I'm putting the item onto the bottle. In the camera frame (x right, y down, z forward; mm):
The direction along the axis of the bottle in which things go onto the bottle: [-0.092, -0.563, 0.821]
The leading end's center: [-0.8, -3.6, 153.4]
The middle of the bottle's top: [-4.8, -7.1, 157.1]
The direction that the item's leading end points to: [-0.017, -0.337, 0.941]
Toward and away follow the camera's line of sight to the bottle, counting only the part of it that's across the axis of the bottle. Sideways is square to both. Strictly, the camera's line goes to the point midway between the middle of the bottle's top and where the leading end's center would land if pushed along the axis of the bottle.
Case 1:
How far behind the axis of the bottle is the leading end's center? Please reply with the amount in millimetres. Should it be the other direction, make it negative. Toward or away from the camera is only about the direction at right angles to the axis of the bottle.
1.2
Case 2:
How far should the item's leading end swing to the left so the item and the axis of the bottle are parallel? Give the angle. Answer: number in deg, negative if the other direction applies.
2
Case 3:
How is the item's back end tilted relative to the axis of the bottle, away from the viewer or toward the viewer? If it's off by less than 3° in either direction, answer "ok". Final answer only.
Toward
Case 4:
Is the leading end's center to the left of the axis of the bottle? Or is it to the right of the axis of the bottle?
Right
